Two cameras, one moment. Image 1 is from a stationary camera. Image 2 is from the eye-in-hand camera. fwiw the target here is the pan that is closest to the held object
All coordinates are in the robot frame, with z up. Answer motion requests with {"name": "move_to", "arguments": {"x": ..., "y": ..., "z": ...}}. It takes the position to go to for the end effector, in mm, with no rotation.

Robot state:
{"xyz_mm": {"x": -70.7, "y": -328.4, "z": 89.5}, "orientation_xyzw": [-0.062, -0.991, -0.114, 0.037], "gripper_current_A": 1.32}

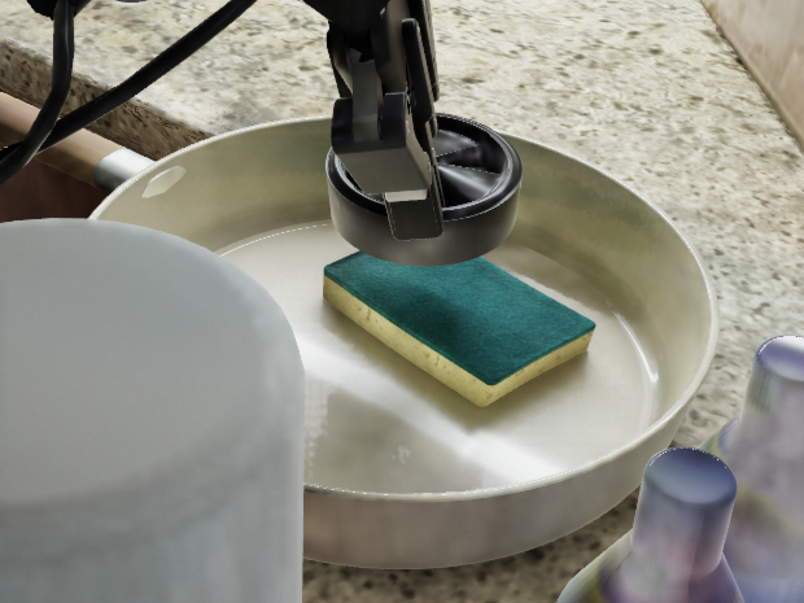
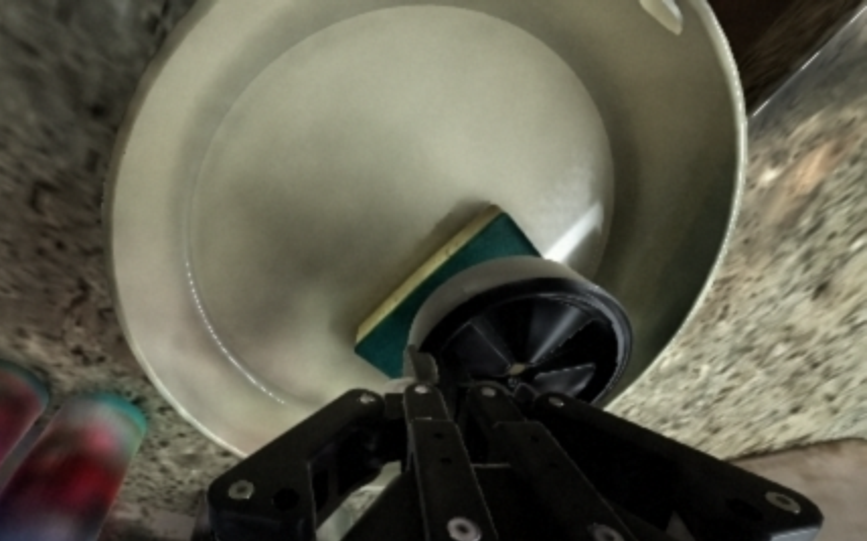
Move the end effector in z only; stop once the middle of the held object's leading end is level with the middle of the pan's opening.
{"name": "move_to", "arguments": {"x": -70.7, "y": -328.4, "z": 78.6}}
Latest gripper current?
1.32 A
